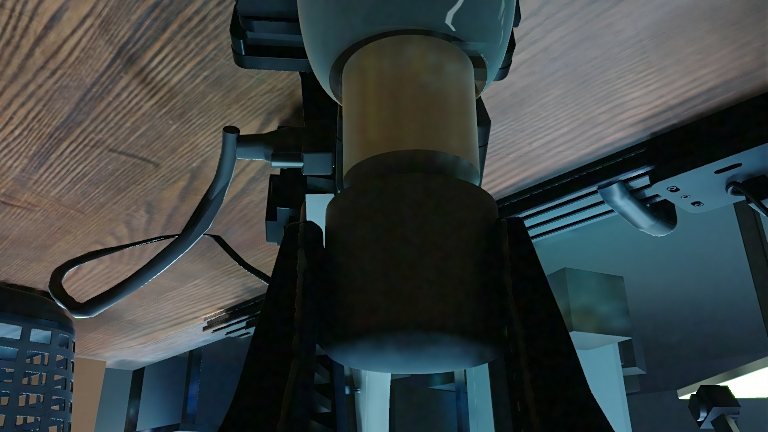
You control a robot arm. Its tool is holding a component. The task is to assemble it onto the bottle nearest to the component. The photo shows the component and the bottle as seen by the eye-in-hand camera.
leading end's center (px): [411, 216]
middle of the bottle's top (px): [411, 187]
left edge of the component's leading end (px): [326, 218]
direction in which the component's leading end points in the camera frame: [0.00, -0.90, 0.44]
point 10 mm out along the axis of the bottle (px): [413, 236]

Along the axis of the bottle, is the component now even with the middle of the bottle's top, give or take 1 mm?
no
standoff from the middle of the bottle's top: 6 mm
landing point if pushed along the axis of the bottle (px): [410, 188]
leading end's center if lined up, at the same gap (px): [412, 215]

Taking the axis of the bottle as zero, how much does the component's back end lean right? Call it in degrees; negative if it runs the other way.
0

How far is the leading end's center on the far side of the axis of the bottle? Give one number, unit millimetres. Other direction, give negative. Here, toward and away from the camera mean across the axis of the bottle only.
0

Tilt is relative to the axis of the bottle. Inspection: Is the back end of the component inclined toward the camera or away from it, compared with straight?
The back end is inclined 3° toward the camera.

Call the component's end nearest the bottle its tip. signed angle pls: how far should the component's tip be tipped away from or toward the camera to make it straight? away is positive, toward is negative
-3°
